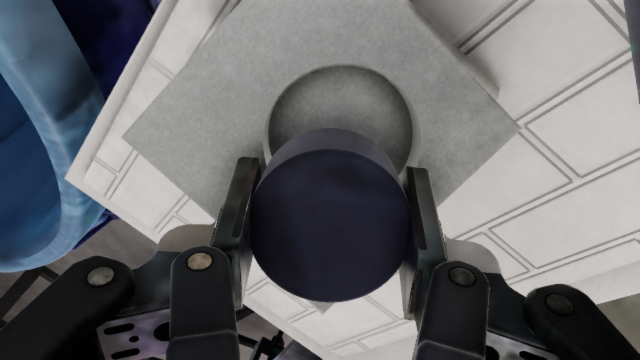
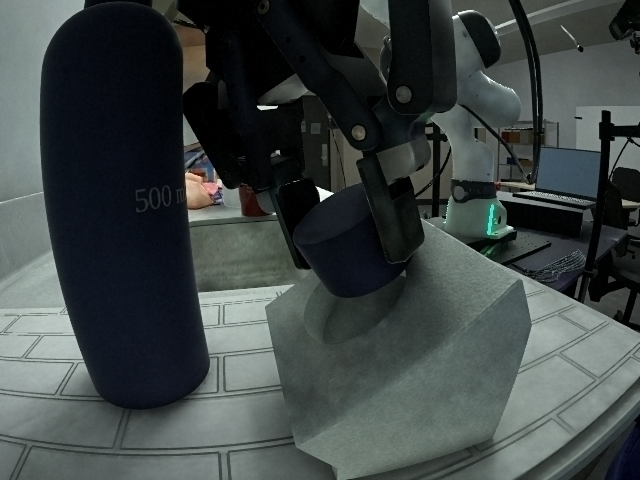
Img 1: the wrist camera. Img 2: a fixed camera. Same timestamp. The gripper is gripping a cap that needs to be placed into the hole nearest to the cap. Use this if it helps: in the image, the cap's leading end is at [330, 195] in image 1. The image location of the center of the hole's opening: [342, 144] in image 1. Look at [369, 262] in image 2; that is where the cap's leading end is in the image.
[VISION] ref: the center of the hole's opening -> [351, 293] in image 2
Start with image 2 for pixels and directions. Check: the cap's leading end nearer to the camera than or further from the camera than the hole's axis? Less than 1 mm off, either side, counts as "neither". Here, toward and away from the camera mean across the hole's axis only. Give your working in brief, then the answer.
Leading end at [369, 262], hole at [351, 293]
Gap along the axis ≈ 1.5 mm
Pushed straight in, it lands at [370, 264]
Its miss has a component of 11.8 px further from the camera
Scale that way ≈ 1.38 px/mm
Offset = 11.8 / 1.38 = 8.6 mm
Answer: Further

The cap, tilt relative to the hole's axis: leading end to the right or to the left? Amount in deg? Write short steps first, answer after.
Leading end at [369, 262]
20 mm back along its center line: [347, 225]
If it were straight, that would be at [344, 227]
The difference has a component of 3.1 px to the right
At about 2.53 px/mm, that's 3.1 / 2.53 = 1.2 mm
Its tail end leans asin(1.2 / 20) = 3° that way, so its leading end points to the left
Answer: Left, 3°

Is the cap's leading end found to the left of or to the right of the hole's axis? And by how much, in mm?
Right, 13.4 mm

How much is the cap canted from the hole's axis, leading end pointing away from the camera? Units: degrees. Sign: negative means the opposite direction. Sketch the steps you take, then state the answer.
Leading end at [369, 262]
20 mm back along its center line: [347, 225]
If it were straight, that would be at [344, 227]
The difference has a component of 0.5 px further from the camera
At about 1.12 px/mm, that's 0.5 / 1.12 = 0.4 mm
Its tail end leans asin(0.4 / 20) = 1° that way, so its leading end points nearer to the camera
Answer: -1
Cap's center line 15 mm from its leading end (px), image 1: [329, 213]
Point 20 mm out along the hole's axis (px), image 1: [345, 158]
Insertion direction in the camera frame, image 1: [0.00, -0.24, 0.97]
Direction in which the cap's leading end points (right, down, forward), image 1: [0.03, -0.30, 0.95]
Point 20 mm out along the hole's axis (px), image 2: [324, 259]
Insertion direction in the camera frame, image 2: [0.55, 0.72, 0.43]
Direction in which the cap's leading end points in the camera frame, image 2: [0.50, 0.76, 0.41]
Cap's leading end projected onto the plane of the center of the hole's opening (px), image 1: [330, 194]
